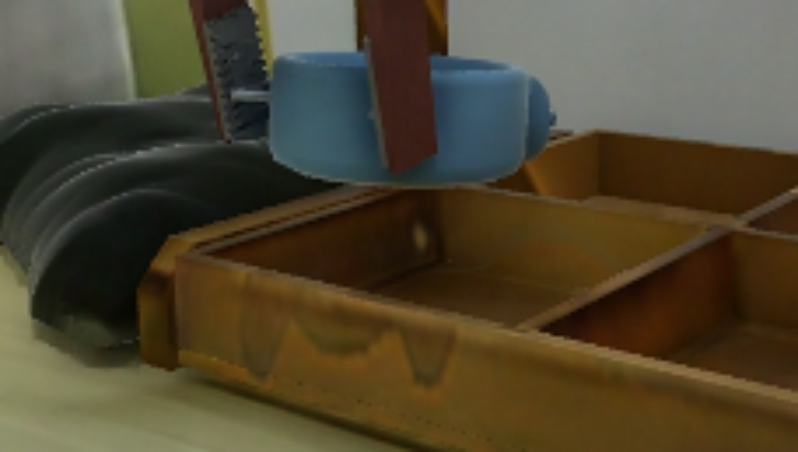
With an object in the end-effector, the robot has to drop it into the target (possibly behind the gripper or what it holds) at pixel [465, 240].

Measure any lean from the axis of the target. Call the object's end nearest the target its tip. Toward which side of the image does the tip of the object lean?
Left

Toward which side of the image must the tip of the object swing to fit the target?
Right

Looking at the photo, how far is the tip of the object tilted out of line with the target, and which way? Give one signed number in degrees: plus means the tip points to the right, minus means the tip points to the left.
-4.1°

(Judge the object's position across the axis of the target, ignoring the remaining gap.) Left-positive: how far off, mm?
23 mm

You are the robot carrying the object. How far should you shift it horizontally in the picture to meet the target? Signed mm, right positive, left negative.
+23 mm

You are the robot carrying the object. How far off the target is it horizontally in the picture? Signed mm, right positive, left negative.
-23 mm

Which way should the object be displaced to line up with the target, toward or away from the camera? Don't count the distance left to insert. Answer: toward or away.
toward

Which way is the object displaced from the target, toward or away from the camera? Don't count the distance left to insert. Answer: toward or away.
away

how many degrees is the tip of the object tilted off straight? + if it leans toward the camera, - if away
+3.8°

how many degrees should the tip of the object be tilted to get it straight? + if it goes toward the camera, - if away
-3.8°
